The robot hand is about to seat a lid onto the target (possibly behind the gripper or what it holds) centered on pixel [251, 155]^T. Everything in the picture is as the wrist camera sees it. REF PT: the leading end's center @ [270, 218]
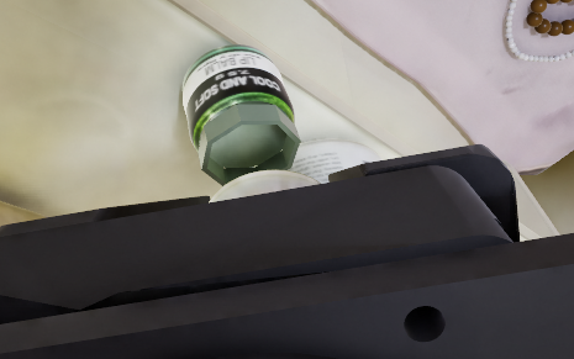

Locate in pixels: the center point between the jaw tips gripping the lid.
[273, 210]

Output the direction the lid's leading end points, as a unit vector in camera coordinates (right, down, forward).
[-0.06, -0.62, 0.78]

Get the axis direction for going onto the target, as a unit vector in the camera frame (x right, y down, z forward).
[-0.22, -0.69, 0.69]

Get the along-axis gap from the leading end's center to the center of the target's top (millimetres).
21.6 mm

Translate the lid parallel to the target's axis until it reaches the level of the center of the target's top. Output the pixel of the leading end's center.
[252, 154]

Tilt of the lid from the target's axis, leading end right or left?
right

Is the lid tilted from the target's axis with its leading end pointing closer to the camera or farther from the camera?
farther

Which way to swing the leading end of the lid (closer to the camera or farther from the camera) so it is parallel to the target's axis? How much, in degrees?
closer, 8°

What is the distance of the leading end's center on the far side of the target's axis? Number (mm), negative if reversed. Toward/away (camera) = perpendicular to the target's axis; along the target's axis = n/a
-0.3

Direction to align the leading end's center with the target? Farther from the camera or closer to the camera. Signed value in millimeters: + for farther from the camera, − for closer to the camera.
0.3

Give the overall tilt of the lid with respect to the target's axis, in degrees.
11°
